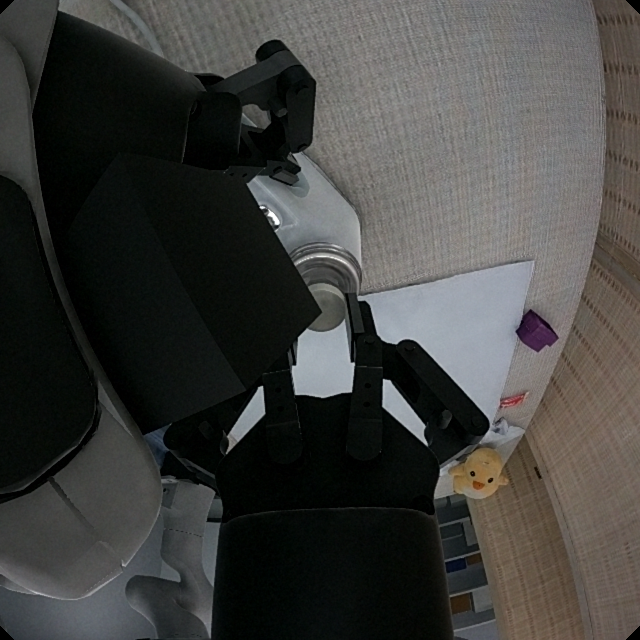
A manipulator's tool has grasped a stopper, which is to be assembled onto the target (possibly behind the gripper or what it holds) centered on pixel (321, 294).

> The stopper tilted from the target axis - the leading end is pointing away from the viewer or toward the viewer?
away
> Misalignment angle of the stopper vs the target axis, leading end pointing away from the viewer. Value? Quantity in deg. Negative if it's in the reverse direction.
6
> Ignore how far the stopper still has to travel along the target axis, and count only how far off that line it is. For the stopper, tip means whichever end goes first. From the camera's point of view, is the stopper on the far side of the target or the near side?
The far side
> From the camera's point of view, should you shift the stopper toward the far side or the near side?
The near side
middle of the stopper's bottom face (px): (321, 304)
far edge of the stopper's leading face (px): (322, 324)
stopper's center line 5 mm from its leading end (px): (321, 309)
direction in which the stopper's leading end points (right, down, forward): [-0.01, -0.57, 0.82]
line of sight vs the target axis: 36 deg
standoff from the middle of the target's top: 5.5 mm
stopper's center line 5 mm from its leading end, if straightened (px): (321, 309)
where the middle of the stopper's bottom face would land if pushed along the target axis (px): (320, 299)
